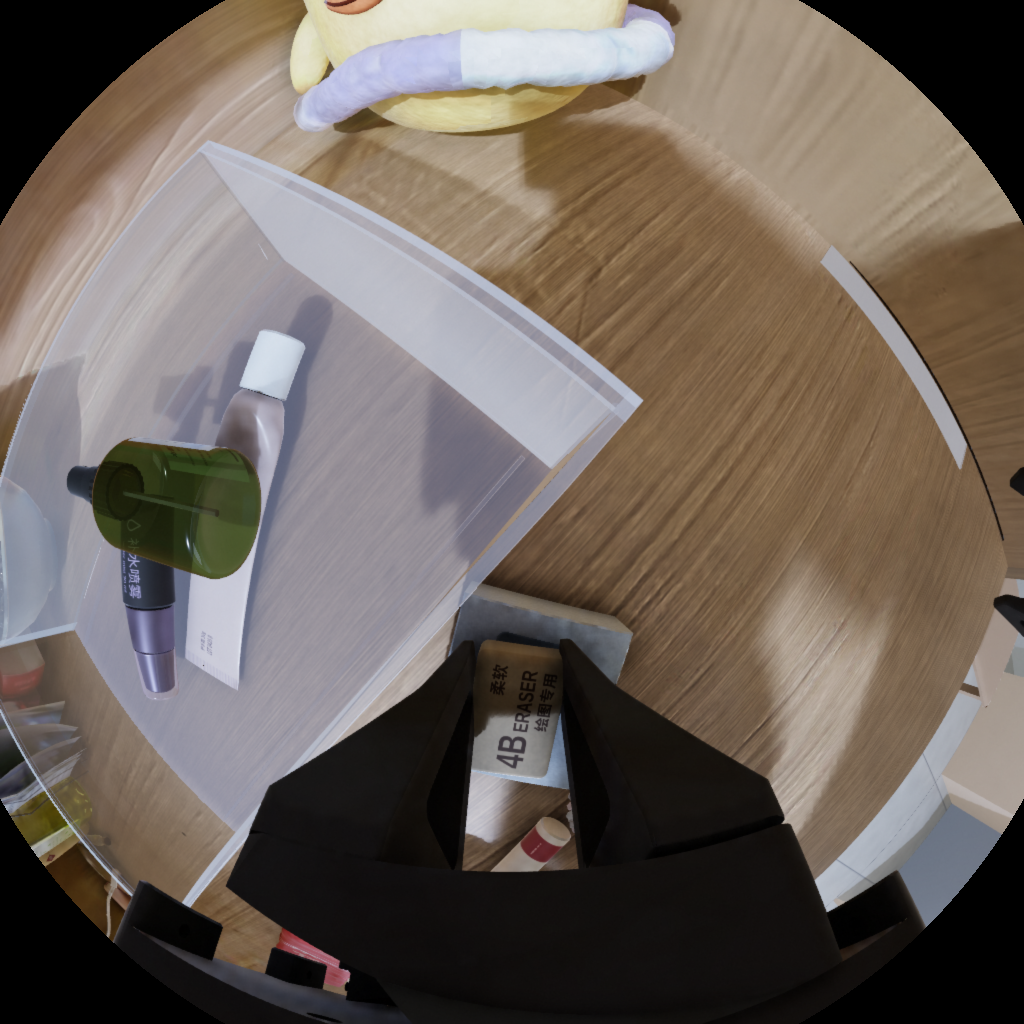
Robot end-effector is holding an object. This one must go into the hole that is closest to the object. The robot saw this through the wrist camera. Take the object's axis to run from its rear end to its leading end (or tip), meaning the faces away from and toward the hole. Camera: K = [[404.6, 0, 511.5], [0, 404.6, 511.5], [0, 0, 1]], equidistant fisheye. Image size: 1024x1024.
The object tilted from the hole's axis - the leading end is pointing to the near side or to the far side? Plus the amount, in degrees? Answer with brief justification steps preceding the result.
If it were straight, the object would be seen about 26° from end-on
It's seen about 23° from end-on
Its rear end leans 26 - 23 = 3° to the near side, so its leading end points to the far side
Final answer: 3 degrees to the far side

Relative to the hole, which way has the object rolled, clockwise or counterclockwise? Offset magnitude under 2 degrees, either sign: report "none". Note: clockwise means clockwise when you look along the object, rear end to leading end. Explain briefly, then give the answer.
Across its leading end, its midline runs from (474, 696) to (554, 706)
Matched to the hole, that would run from (475, 692) to (552, 710)
So it's rolled about 6° counterclockwise
Final answer: counterclockwise

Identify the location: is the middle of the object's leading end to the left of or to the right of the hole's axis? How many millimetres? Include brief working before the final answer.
Leading end at (514, 702), hole at (523, 698)
Gap along the axis ≈ 2.7 mm
Pushed straight in, it lands at (514, 698)
Its miss has a component of 9.1 px left
Scale that way ≈ 3.21 px/mm
Offset = 9.1 / 3.21 = 2.8 mm
Final answer: 2.8 mm left

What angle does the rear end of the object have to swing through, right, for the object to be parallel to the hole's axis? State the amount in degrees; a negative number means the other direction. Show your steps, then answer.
Leading end at (514, 702)
10 mm back along its center line: (513, 715)
If it were straight, that would be at (514, 716)
The difference has a component of 0.5 px left
At about 3.54 px/mm, that's 0.5 / 3.54 = 0.1 mm
Its rear end leans asin(0.1 / 10) = 1° that way, so its leading end points right
Final answer: +1

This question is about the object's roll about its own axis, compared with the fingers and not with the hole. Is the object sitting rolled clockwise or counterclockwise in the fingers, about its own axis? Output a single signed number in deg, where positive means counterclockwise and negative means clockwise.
-10

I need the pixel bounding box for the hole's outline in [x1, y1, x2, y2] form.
[468, 630, 581, 756]

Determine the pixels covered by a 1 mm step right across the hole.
3.2

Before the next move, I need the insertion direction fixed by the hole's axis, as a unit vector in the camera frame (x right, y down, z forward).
[0.00, 0.02, 1.00]
